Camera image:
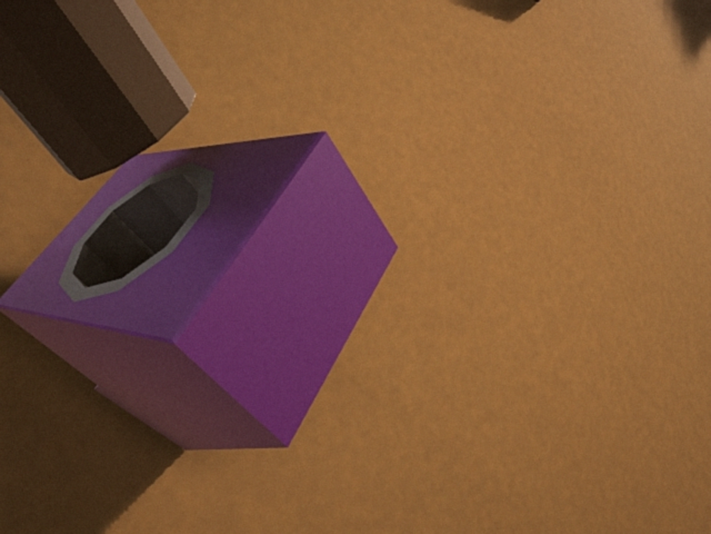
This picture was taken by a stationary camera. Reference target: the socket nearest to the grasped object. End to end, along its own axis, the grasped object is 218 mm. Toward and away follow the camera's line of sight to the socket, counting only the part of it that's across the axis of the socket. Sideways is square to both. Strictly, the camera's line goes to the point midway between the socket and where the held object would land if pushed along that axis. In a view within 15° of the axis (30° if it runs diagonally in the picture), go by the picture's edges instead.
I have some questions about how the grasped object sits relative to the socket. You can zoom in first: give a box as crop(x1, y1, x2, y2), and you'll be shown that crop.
crop(0, 20, 370, 390)
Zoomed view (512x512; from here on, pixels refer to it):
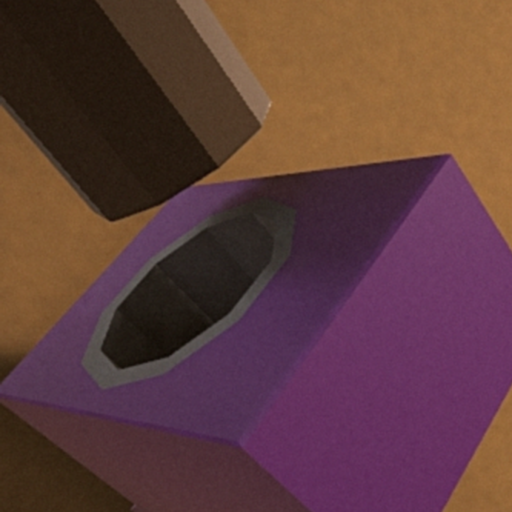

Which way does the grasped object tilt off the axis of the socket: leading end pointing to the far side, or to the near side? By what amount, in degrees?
3° to the near side

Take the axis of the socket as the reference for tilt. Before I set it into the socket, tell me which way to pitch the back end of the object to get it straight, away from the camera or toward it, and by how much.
Toward the camera by 3°

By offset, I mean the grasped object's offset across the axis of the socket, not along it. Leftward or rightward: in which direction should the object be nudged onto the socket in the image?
Leftward

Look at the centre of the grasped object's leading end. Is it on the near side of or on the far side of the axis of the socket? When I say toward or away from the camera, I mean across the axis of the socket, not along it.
far side

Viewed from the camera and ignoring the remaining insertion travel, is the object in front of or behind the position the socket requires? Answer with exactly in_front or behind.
behind

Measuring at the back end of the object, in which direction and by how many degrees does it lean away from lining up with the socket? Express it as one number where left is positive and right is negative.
-4°

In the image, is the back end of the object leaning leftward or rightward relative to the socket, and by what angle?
Rightward, 4°
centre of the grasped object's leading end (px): [185, 159]
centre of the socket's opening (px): [189, 286]
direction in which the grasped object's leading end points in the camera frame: [0.43, 0.71, 0.55]
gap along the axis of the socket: 14.9 mm
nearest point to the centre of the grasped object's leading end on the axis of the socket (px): [127, 223]
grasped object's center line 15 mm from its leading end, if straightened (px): [123, 87]
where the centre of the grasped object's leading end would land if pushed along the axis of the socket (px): [239, 222]
